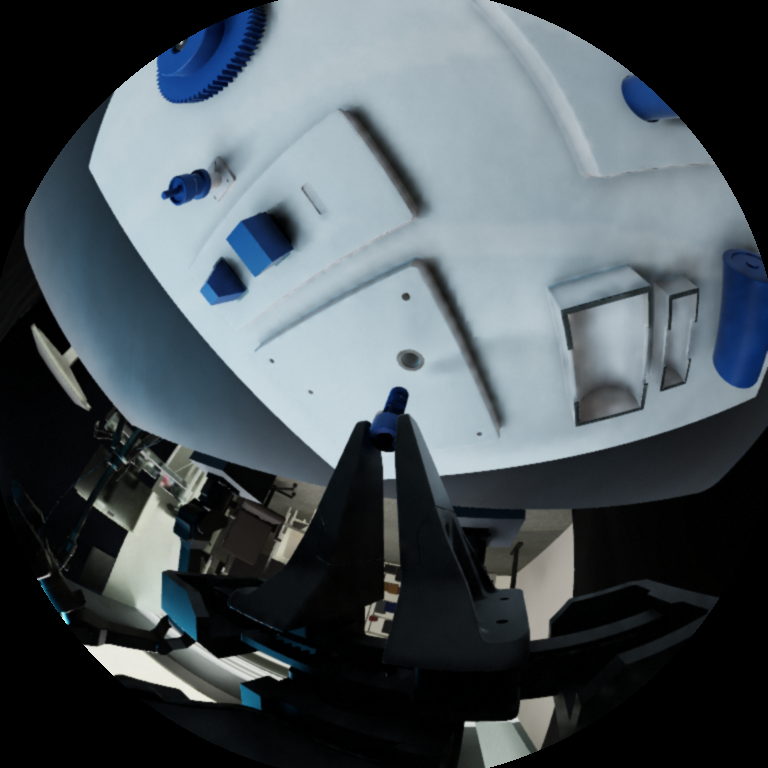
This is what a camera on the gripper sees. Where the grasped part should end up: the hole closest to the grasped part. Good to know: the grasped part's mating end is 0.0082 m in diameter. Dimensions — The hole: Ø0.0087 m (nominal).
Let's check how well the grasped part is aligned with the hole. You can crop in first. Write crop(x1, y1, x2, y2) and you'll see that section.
crop(340, 320, 490, 470)
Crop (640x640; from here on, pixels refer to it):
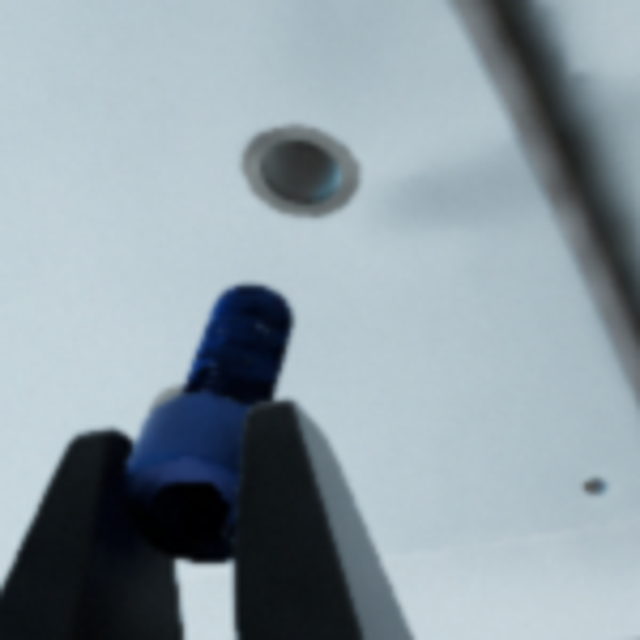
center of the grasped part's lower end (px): (253, 315)
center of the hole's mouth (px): (300, 172)
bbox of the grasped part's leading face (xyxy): [213, 281, 294, 348]
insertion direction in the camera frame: [0.25, -0.68, 0.69]
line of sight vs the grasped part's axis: 36 degrees
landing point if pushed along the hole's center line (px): (286, 206)
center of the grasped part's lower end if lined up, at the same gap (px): (268, 281)

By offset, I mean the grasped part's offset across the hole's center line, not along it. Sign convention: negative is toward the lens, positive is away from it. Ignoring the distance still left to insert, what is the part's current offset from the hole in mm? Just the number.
5.2

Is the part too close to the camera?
No.

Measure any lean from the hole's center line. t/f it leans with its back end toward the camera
true

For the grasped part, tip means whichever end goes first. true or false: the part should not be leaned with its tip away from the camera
true
